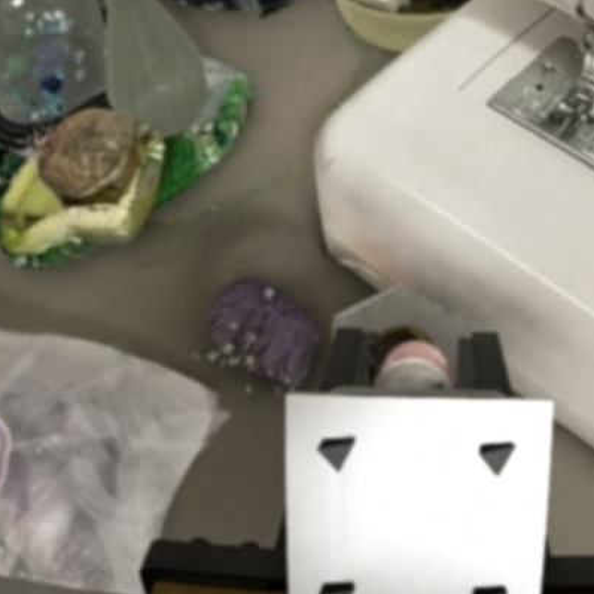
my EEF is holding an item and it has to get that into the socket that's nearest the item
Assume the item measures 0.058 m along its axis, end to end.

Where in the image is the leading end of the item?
(414, 375)
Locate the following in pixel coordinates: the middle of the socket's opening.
(402, 362)
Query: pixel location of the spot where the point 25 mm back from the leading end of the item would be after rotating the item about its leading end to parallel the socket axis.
(427, 385)
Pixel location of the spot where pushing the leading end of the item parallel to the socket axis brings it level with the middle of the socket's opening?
(402, 366)
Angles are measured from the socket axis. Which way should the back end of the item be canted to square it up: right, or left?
It should be canted right.
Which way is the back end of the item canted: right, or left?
It's canted left.
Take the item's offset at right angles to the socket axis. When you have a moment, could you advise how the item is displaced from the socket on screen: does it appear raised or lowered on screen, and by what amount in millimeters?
Lowered, 1.5 mm
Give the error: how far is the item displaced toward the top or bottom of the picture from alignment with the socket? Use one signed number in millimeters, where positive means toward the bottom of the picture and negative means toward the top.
+1.5 mm
